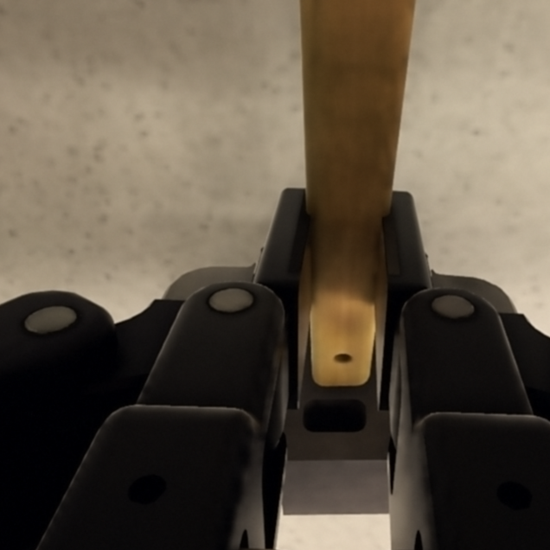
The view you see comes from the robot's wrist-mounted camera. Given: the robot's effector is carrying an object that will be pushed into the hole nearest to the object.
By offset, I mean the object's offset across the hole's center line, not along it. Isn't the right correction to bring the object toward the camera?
Yes

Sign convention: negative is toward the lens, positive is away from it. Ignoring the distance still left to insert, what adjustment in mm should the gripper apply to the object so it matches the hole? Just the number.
-7

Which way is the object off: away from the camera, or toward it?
away

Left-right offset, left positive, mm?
-1 mm

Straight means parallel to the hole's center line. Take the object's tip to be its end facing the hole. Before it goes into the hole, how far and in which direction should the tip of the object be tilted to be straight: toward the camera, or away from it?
7.4° toward the camera

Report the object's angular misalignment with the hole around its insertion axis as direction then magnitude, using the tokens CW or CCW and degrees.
CCW 2.0
